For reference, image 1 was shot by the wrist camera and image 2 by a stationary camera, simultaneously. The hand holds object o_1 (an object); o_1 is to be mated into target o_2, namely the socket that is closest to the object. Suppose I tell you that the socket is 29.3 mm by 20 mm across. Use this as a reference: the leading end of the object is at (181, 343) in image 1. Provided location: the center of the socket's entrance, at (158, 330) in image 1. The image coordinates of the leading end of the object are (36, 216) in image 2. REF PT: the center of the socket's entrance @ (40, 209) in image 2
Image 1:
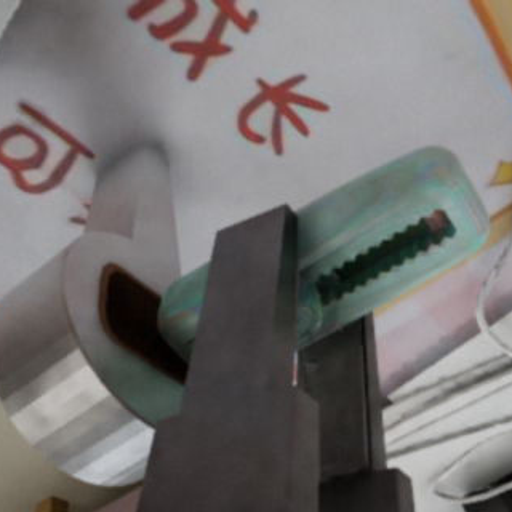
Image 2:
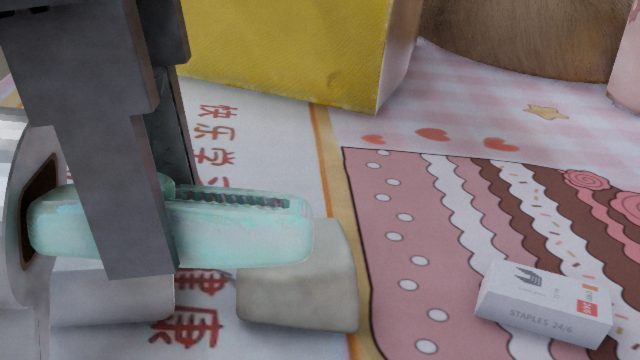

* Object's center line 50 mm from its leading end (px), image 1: (380, 236)
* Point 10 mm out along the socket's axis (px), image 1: (193, 306)
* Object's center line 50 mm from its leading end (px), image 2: (235, 226)
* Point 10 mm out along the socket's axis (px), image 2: (79, 212)
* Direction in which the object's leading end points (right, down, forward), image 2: [-1.00, -0.05, -0.03]
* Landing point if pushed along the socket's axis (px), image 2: (32, 216)
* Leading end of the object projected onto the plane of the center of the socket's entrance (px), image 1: (178, 345)
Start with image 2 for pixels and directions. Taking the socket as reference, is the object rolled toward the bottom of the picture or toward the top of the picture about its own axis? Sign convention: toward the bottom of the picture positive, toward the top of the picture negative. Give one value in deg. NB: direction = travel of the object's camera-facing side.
-8
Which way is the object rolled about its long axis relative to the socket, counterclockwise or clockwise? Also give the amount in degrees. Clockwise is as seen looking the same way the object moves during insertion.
Clockwise, 8°
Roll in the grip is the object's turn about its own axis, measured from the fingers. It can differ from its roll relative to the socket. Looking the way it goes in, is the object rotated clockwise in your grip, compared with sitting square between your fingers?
Yes
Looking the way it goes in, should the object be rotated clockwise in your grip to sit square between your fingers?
No
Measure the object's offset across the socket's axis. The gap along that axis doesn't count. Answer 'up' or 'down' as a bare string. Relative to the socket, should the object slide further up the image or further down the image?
up
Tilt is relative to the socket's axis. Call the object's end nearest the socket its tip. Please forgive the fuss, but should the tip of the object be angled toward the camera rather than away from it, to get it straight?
Yes
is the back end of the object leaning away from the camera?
no
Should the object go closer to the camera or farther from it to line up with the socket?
Farther
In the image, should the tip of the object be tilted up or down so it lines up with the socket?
up
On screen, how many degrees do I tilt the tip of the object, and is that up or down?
2°, up
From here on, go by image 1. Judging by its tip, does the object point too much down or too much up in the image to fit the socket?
up
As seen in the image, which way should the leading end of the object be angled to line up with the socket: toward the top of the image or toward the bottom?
bottom
